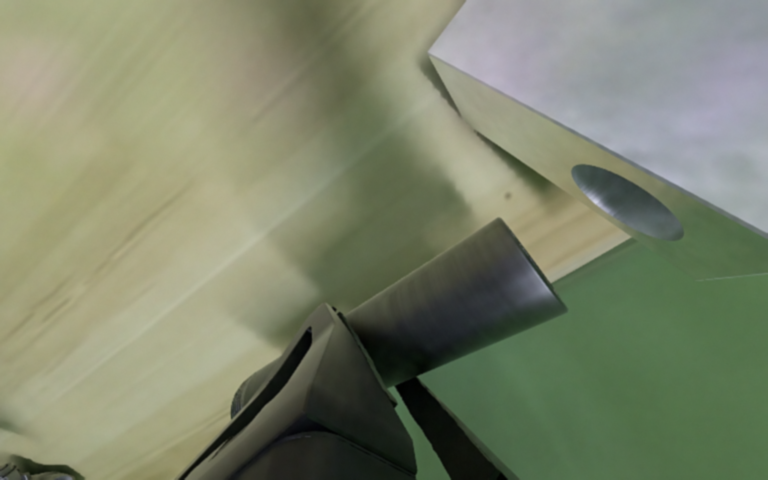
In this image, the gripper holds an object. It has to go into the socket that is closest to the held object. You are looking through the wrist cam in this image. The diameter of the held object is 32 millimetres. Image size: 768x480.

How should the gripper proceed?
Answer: Tilt the object's back end 11° down in the image, pivoting on its leading end. Move the object 2.3 mm down in the image and 13.6 mm away from the camera. Then guide it straight in.

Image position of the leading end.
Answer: (532, 260)

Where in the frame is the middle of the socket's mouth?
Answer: (619, 201)

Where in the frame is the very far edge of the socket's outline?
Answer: (605, 211)

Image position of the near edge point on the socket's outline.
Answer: (639, 186)

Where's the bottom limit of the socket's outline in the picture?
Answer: (676, 240)

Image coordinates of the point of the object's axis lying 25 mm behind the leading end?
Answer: (460, 298)

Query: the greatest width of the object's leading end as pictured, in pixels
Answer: 119

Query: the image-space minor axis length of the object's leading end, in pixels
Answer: 2

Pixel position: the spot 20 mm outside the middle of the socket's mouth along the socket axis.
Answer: (562, 247)

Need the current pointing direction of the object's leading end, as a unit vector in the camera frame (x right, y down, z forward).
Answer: [0.73, -0.55, -0.41]

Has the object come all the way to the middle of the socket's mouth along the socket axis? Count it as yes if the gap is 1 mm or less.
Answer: No

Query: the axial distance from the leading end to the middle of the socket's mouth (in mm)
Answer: 29.3

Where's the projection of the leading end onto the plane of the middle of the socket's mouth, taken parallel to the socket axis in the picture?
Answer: (626, 184)
